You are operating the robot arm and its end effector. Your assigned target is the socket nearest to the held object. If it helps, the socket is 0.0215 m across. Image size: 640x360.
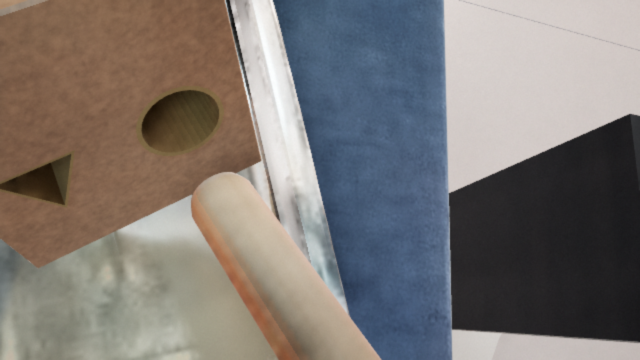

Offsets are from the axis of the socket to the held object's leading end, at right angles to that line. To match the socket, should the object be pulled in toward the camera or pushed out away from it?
Pushed out

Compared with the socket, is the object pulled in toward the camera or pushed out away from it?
Pulled in

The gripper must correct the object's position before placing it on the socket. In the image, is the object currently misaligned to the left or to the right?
To the left

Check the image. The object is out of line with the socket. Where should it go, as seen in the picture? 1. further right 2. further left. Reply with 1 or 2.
1

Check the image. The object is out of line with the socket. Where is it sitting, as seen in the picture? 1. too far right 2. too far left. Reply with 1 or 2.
2

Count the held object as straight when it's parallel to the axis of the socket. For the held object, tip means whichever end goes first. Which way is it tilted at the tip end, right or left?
left

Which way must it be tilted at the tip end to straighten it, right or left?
right

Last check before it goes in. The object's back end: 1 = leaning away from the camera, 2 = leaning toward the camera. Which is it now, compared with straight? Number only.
2
